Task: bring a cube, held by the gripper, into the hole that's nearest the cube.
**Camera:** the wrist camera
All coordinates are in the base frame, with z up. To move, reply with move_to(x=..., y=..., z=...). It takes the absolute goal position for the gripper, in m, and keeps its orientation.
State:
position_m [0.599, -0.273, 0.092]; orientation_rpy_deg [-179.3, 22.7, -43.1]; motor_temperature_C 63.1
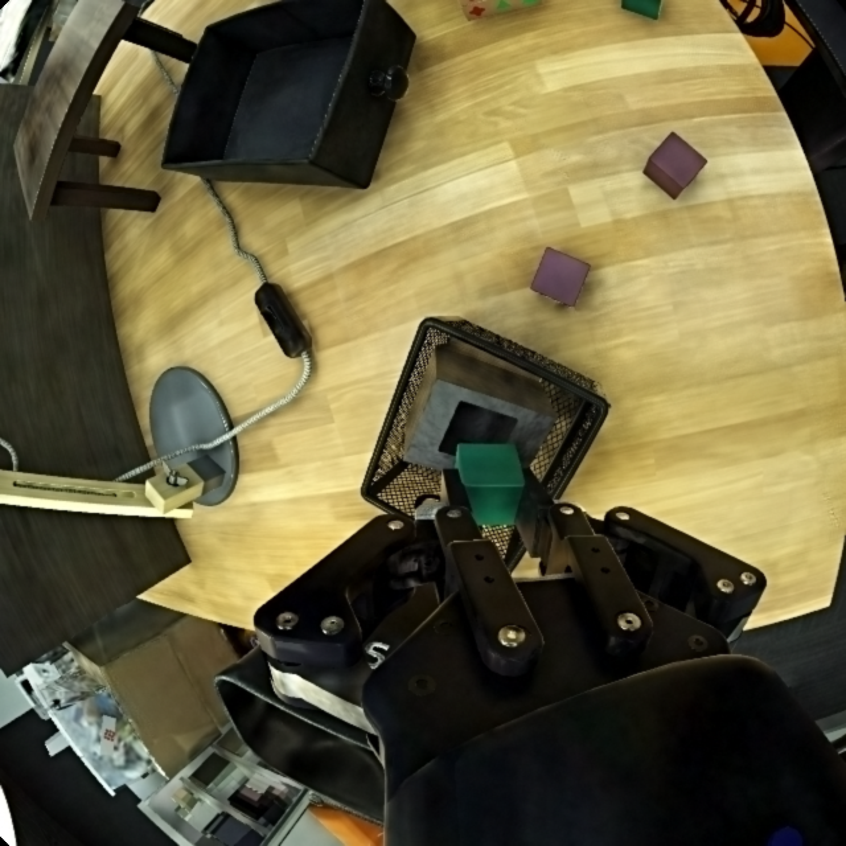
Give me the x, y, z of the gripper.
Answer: [0.599, -0.273, 0.092]

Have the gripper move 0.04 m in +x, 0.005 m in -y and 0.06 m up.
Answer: move_to(x=0.639, y=-0.278, z=0.152)
